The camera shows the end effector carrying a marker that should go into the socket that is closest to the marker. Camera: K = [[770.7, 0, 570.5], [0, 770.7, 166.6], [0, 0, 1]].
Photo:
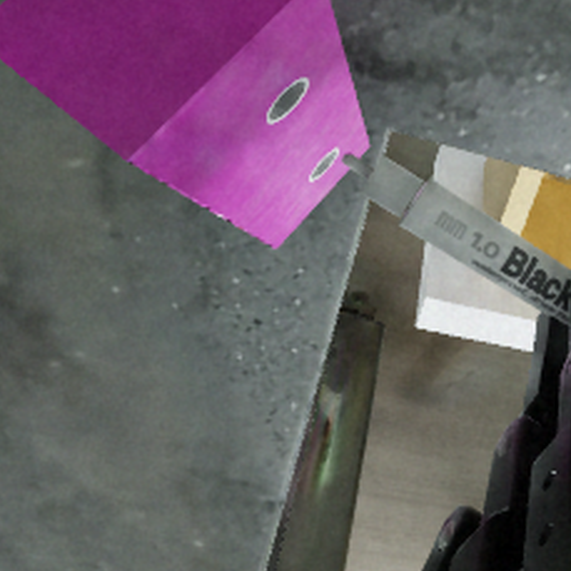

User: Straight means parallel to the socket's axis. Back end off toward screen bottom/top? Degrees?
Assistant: Toward screen top, 7°
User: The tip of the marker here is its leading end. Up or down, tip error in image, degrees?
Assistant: Down 7°
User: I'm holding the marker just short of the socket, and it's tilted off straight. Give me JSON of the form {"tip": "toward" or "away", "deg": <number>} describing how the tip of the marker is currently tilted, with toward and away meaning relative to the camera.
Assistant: {"tip": "toward", "deg": 9}
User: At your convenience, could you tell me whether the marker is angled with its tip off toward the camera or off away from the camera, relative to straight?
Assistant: Toward
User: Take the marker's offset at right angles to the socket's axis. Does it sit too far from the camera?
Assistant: No.
